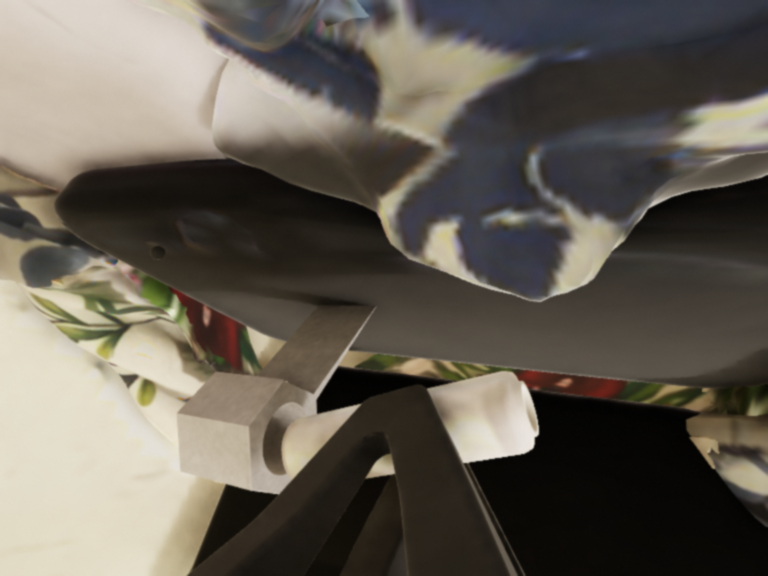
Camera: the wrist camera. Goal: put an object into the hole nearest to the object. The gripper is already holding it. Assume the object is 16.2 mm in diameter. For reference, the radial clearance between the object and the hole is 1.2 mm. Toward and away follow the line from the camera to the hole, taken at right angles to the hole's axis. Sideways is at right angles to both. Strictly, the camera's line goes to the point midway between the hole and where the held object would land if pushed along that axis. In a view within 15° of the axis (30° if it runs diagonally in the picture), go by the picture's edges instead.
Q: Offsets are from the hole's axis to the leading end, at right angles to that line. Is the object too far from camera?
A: No
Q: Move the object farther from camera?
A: Yes
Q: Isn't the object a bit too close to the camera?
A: Yes
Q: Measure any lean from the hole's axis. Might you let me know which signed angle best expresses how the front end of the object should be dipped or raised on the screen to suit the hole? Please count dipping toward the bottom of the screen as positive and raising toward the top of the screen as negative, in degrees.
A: -17°
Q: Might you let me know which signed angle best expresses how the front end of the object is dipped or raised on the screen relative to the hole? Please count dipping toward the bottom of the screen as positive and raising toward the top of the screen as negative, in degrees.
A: +17°
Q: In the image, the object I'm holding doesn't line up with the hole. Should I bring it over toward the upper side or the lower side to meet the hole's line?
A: upper
